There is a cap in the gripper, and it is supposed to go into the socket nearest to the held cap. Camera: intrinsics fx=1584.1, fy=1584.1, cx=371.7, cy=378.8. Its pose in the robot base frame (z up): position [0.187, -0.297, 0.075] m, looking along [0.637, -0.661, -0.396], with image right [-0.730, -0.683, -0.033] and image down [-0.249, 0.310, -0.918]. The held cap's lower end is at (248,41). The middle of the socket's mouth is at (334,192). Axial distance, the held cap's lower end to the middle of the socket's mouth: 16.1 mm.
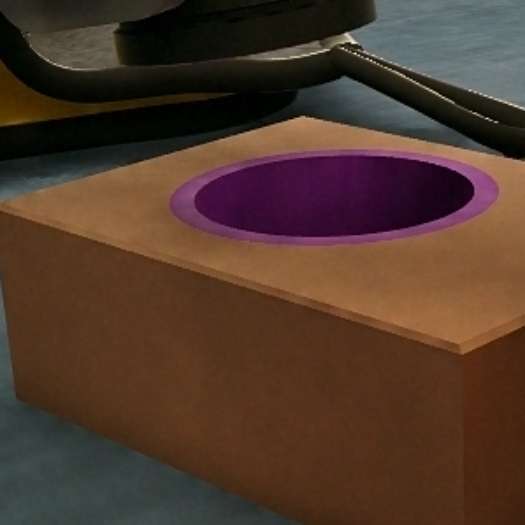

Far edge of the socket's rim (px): (329,155)
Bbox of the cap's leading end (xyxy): [118, 16, 378, 69]
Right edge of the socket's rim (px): (473,186)
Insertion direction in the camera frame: [0.03, 0.92, 0.40]
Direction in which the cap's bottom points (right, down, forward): [0.16, 0.93, 0.32]
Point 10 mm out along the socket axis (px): (330,104)
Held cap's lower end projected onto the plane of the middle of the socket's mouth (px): (257,183)
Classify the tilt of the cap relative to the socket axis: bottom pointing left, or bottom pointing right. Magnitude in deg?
6.8° right
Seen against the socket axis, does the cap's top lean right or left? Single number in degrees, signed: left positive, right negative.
6.8
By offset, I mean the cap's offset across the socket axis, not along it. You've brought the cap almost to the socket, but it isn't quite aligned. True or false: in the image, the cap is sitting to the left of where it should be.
True
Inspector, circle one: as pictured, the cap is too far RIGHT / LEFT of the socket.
Left
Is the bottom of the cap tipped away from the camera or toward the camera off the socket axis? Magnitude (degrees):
4.8° toward
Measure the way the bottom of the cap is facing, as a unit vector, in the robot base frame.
[-0.14, -0.03, -0.99]
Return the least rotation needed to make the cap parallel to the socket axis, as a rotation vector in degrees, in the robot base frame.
[2, -8, 0]
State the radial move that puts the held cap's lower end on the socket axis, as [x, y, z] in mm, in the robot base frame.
[-9.8, -2.5, 0.0]
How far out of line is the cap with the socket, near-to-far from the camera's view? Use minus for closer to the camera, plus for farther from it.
+5.4 mm
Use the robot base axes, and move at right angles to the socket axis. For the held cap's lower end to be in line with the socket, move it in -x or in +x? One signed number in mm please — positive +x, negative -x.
-9.8
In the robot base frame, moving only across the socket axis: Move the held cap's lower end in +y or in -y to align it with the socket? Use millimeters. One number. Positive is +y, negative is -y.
-2.5
